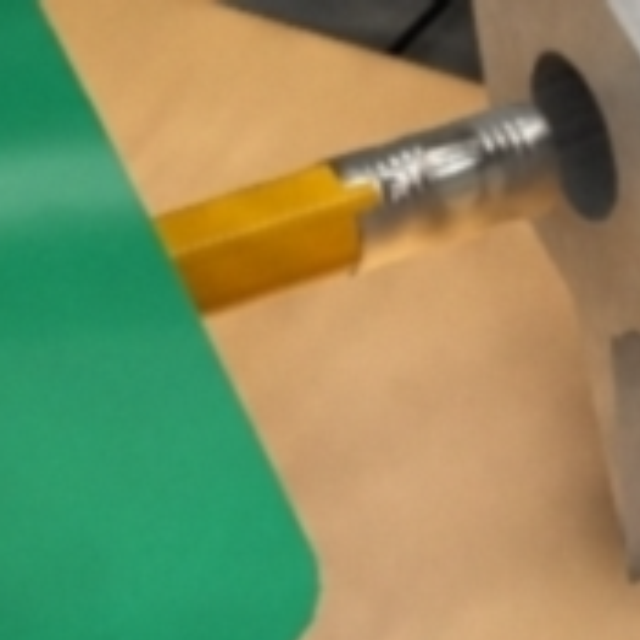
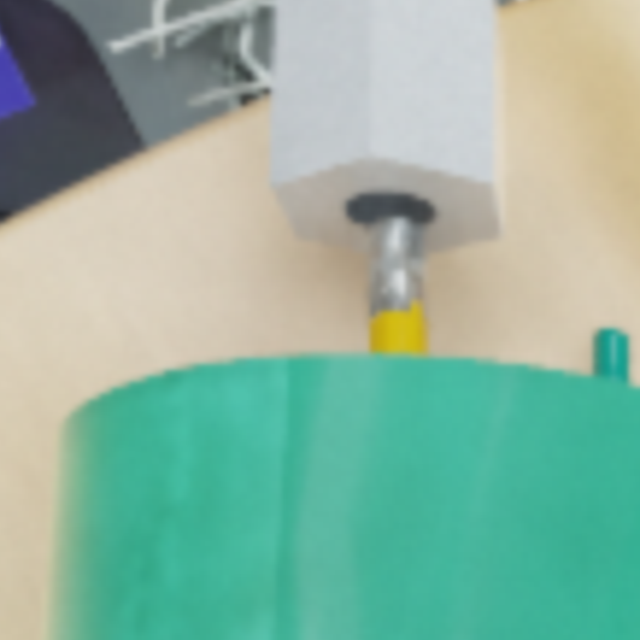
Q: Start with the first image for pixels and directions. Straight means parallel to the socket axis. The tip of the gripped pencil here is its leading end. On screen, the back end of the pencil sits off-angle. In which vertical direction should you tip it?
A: Down

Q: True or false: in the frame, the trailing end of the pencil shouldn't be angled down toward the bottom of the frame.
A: False

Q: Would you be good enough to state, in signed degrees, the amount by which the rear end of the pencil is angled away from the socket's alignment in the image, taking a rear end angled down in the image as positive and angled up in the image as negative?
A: -4.7°

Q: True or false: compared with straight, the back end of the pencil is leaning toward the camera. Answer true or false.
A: true

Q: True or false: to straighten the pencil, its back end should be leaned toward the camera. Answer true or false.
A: false

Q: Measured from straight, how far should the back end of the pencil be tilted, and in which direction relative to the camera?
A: 7.5°, away from the camera
